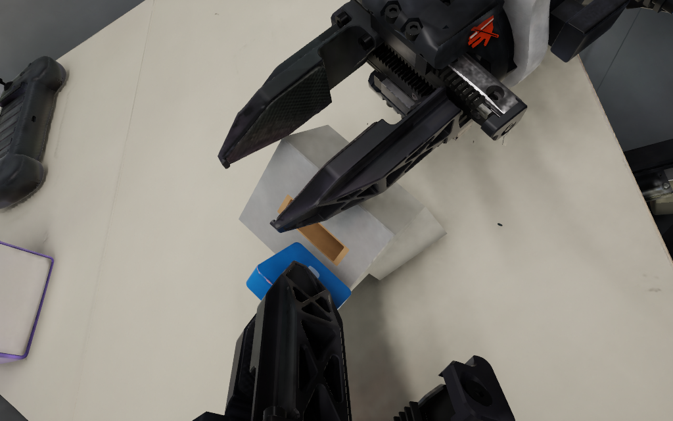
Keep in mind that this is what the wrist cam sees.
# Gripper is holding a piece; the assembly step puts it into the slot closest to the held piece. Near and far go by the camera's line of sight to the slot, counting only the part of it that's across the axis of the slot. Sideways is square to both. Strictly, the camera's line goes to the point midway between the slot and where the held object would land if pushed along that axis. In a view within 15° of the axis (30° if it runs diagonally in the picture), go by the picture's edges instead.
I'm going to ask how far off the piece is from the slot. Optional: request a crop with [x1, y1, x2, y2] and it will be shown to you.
[270, 180, 460, 370]
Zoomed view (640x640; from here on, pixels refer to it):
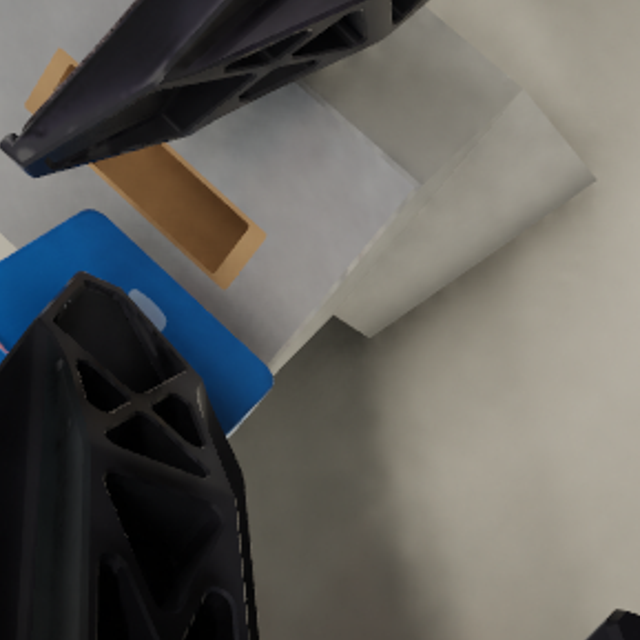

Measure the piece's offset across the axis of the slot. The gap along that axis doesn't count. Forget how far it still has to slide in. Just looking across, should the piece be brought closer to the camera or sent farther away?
farther away

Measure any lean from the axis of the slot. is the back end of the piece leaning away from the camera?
no

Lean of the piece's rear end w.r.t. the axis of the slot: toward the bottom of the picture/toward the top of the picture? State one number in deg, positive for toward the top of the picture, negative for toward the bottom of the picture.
+1

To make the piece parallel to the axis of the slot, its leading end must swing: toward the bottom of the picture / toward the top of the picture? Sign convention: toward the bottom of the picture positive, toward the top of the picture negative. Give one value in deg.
-1

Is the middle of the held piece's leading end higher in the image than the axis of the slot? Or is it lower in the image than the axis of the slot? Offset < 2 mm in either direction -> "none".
Lower

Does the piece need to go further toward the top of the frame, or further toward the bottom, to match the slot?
Further toward the top

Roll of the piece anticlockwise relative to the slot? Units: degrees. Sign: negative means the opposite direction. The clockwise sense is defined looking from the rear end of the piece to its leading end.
0

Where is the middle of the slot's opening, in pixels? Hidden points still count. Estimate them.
(141, 168)

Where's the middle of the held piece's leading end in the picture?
(167, 312)

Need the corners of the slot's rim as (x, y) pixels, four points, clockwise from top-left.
(70, 62), (250, 225), (213, 274), (39, 114)

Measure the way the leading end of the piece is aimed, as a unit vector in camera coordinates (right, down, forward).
[0.42, -0.24, 0.87]

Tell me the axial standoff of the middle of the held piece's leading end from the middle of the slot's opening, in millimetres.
14

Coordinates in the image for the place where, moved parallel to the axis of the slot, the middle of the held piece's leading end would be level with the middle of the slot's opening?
(219, 269)
